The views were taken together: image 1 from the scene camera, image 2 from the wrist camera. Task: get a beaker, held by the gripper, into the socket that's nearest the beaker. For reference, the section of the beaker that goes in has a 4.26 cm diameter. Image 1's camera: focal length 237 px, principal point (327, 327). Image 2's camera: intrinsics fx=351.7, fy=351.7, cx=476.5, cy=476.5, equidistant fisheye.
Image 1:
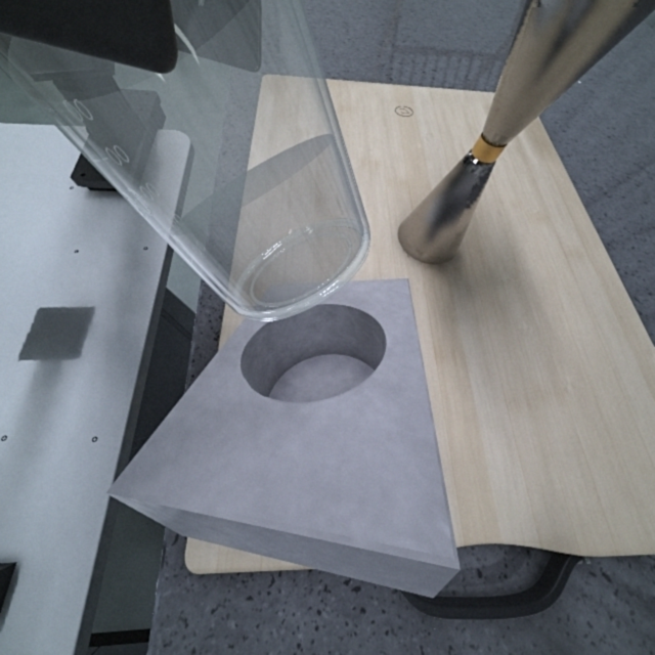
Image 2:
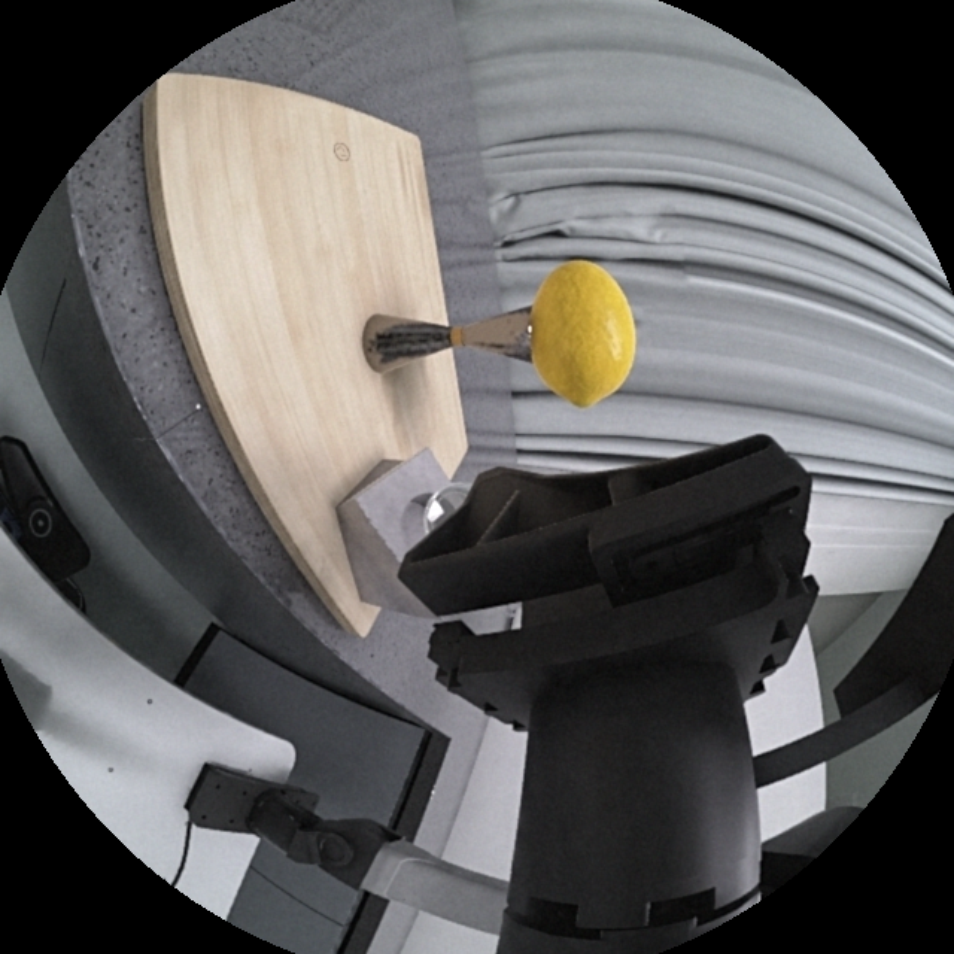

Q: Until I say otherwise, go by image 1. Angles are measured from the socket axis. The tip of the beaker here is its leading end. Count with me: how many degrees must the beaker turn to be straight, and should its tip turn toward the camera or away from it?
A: 6.4 degrees, toward the camera.
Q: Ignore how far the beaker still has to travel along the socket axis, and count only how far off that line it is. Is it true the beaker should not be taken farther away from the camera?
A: Yes
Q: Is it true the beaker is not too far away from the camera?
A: No
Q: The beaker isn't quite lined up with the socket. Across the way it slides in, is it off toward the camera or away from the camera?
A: away
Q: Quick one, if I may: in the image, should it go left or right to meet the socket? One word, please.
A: left
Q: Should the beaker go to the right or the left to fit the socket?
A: It should go to the left.
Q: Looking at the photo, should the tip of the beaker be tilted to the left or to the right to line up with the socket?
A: To the left.
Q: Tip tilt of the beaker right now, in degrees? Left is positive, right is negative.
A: -16.5°
